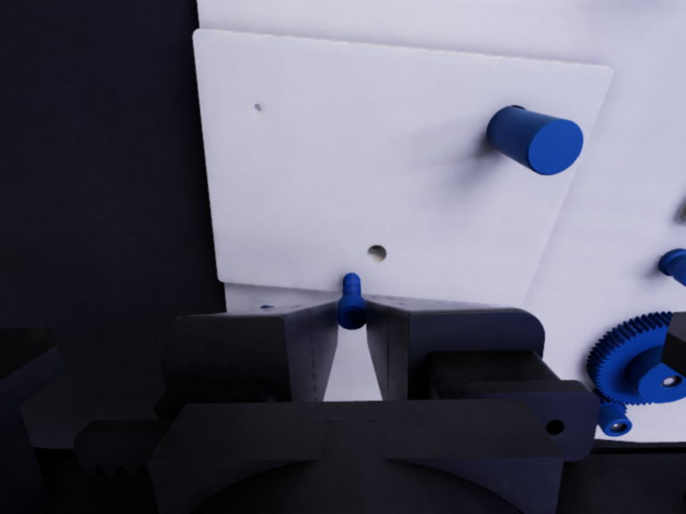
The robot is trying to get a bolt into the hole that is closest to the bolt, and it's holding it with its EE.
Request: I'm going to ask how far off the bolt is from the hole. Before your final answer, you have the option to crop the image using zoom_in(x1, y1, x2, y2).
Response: zoom_in(280, 220, 400, 340)
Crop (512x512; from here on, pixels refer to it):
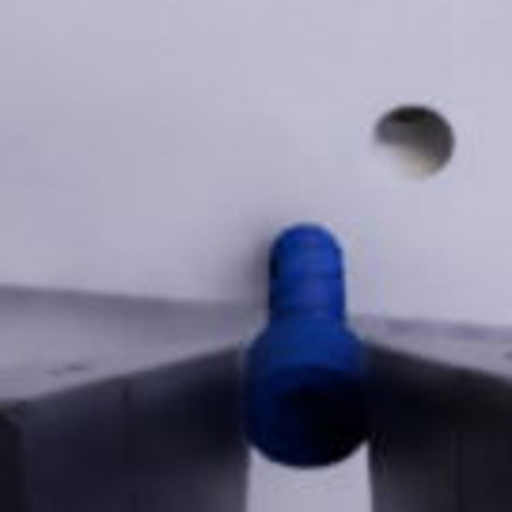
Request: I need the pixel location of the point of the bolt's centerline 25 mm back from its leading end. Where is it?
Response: [307, 395]
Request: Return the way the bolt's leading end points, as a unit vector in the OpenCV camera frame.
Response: [0.02, -0.47, 0.88]
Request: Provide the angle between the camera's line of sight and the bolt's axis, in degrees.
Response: 32 degrees
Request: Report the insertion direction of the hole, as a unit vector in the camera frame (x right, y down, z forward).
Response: [0.03, -0.47, 0.88]
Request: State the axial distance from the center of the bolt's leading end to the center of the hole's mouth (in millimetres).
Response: 4 mm
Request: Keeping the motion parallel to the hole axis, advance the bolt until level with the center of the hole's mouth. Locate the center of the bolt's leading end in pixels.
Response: [306, 238]
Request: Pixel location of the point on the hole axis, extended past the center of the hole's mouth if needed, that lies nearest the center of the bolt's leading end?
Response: [413, 160]
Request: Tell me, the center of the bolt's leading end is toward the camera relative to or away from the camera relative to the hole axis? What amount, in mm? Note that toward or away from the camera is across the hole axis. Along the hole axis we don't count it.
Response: Away, 11 mm
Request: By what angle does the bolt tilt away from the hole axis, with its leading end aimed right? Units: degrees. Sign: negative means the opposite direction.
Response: -1
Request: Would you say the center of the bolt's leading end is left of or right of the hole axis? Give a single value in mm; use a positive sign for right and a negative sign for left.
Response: -12
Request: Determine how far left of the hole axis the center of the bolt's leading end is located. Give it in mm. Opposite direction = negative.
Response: 12
